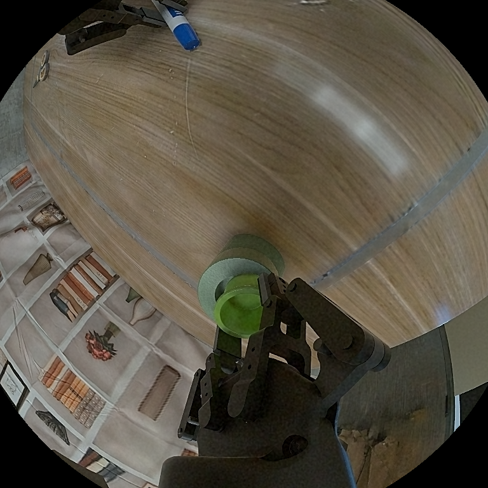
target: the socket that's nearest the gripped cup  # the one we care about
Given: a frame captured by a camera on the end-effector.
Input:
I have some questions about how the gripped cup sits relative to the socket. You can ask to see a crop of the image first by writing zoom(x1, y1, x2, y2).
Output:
zoom(190, 230, 300, 340)
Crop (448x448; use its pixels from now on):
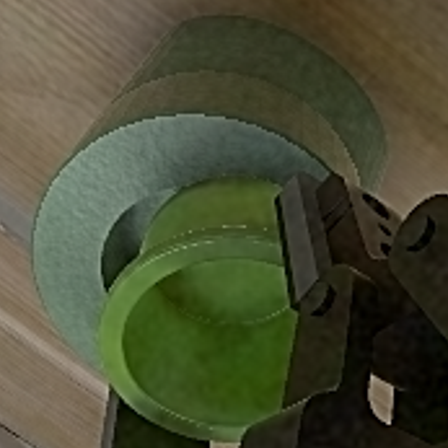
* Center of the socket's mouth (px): [197, 276]
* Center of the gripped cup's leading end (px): [233, 252]
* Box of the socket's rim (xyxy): [101, 186, 297, 356]
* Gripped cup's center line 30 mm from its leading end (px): [233, 335]
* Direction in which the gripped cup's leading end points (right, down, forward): [0.01, -0.32, 0.95]
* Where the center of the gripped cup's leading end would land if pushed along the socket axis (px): [235, 243]
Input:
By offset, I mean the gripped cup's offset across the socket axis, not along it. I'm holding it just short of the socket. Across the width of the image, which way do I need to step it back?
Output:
To the left.
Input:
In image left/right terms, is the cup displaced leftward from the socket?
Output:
No
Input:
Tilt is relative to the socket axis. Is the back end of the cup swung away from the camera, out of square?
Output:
Yes
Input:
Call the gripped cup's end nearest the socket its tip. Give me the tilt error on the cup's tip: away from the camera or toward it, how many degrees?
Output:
Toward the camera, 3°
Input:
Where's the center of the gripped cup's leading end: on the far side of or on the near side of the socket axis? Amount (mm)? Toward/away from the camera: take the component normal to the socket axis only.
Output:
Near side, 10.9 mm
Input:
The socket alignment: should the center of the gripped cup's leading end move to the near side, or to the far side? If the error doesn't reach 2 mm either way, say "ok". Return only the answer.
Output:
Far side
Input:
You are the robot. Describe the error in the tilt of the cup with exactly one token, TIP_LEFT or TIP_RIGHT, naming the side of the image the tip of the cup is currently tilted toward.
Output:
TIP_LEFT
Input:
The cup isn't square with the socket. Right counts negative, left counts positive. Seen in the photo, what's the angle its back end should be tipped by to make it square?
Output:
5°
